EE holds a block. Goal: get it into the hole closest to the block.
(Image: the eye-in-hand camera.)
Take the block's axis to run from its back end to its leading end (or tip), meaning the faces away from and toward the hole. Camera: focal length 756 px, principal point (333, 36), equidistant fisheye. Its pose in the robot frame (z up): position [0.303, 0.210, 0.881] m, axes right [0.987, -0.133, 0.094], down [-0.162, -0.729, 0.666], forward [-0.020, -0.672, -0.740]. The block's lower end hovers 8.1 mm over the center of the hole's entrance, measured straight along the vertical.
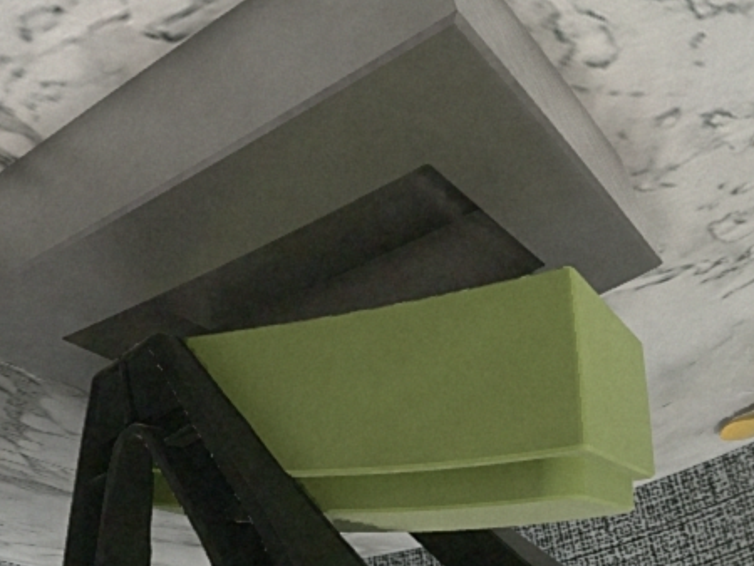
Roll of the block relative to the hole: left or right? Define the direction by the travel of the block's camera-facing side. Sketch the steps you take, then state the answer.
Across its leading end, its midline runs from (207, 375) to (612, 309)
Matched to the hole, that would run from (214, 377) to (609, 305)
So it's rolled about 3° right
Answer: Right

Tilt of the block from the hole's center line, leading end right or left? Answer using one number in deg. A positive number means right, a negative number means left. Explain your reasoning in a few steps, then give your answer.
Leading end at (382, 354)
20 mm back along its center line: (376, 499)
If it were straight, that would be at (402, 495)
The difference has a component of 25.9 px left
At about 8.16 px/mm, that's 25.9 / 8.16 = 3.2 mm
Its back end leans asin(3.2 / 20) = 9° that way, so its leading end points right
Answer: 9

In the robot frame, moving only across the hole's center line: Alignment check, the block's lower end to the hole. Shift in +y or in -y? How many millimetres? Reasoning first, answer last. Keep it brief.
Move right ≈ -11.5 mm, along [1.00, -0.08, 0.00]
Move away from the camera ≈ 0.5 mm, along [-0.08, -1.00, 0.00]
y: -11.5 × -0.08 + 0.5 × -1.0 = 0.4 mm
Answer: 0.4 mm +y

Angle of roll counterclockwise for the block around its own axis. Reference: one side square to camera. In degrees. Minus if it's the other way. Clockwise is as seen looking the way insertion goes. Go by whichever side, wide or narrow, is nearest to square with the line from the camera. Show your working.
Across its leading end, its midline runs from (207, 375) to (612, 309)
Square to the camera, that would run from (153, 339) to (612, 350)
So it's rolled about 31° counterclockwise
Answer: 31

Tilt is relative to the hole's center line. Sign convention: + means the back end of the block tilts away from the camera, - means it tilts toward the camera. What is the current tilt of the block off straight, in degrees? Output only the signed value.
+6

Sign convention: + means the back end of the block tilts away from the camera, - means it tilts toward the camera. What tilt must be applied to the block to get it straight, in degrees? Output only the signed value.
-6

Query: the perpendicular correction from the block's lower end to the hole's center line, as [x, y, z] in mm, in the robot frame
[-11.5, 0.4, 0.0]

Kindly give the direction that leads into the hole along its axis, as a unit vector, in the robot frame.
[0.00, 0.00, -1.00]
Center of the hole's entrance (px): (292, 312)
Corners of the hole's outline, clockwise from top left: (60, 338), (428, 162), (546, 265), (210, 398)
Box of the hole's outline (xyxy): [60, 162, 546, 398]
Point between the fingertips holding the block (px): (226, 381)
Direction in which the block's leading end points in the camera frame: [0.06, -0.75, 0.66]
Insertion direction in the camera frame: [-0.09, -0.67, 0.74]
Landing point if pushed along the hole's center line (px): (374, 302)
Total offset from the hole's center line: 11.5 mm
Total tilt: 11 degrees
